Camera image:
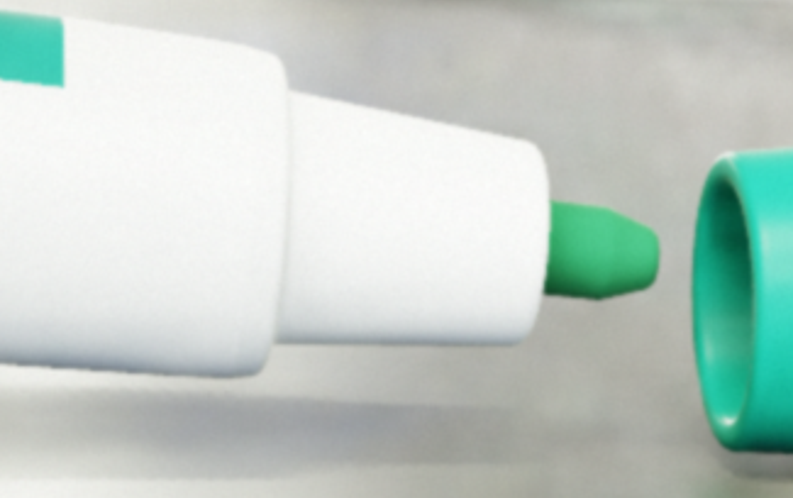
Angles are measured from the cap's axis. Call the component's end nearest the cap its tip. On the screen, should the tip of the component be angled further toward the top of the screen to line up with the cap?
Yes

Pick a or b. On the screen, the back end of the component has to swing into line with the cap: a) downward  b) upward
a

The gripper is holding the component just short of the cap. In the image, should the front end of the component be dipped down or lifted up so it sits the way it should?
up

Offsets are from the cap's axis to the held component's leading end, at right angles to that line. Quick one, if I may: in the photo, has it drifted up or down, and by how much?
Up, 2 mm

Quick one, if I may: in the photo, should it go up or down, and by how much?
Down, 2 mm

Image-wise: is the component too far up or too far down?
Too far up
